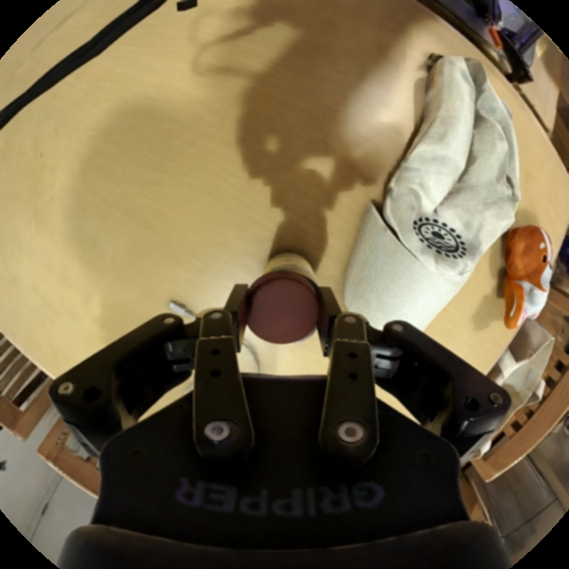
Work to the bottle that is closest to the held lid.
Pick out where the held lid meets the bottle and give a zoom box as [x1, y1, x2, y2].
[210, 240, 360, 390]
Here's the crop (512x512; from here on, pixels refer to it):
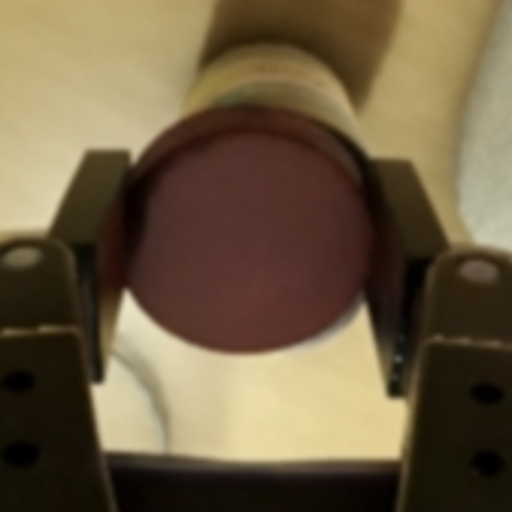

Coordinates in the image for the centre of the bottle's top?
[280, 275]

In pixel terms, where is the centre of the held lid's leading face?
[244, 219]

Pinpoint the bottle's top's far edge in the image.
[284, 354]

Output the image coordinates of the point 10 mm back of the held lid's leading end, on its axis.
[244, 250]

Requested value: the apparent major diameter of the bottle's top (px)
189 px

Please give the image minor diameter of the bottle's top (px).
165 px

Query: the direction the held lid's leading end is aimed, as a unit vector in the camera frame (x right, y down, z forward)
[-0.02, -0.41, 0.91]

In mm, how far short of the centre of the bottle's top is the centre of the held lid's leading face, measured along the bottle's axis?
9.7 mm

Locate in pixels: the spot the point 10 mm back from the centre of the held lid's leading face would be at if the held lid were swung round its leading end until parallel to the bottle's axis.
[244, 246]

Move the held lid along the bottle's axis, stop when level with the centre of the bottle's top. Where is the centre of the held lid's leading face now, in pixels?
[243, 196]

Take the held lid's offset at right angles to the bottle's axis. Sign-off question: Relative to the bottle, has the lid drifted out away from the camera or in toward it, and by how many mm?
In toward the camera, 16.2 mm

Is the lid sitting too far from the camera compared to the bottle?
No

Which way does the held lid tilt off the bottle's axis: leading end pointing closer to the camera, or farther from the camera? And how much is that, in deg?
Closer, 4°

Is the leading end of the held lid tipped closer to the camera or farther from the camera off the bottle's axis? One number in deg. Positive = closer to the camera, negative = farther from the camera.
+4

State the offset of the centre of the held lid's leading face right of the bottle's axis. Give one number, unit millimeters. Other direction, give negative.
-5.7
